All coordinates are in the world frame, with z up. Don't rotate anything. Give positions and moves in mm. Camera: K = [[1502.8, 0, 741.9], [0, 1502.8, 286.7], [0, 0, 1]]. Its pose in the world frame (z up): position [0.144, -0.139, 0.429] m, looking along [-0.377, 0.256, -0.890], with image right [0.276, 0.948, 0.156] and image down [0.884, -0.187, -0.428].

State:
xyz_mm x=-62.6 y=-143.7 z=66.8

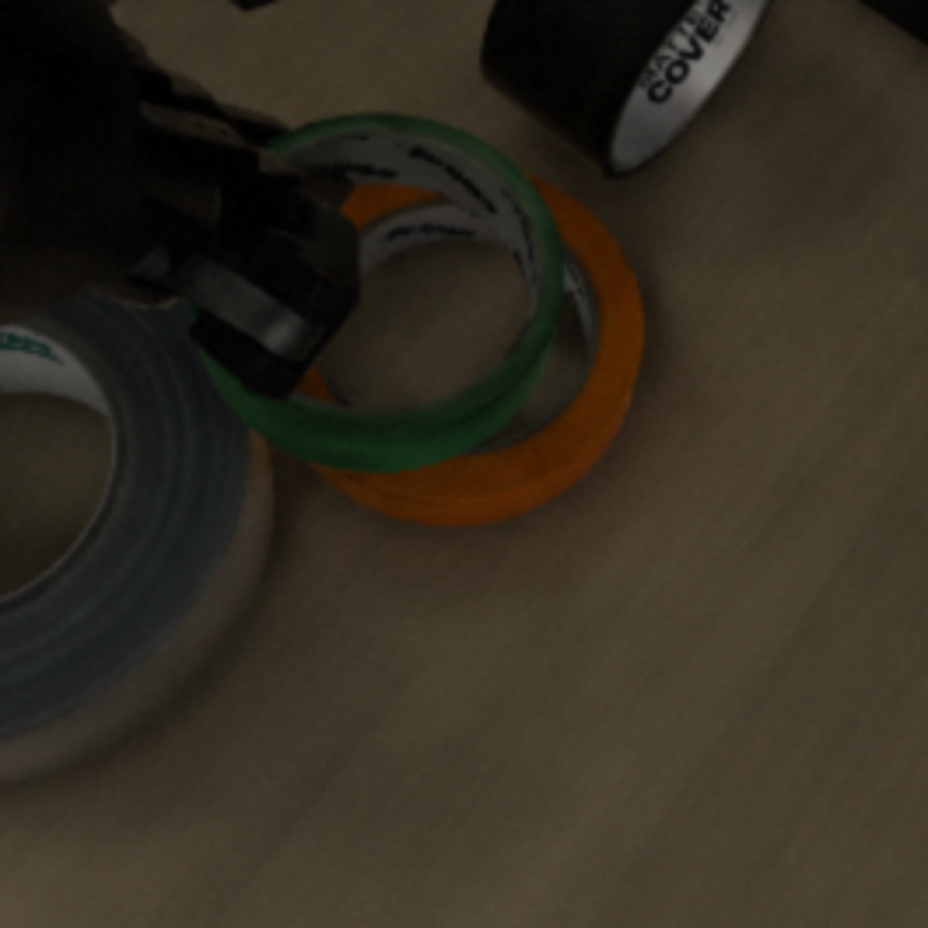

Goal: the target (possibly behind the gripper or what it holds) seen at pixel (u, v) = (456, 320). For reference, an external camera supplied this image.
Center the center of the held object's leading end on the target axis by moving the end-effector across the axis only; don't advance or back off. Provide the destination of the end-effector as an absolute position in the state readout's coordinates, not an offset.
x=-70.0 y=-122.7 z=66.8
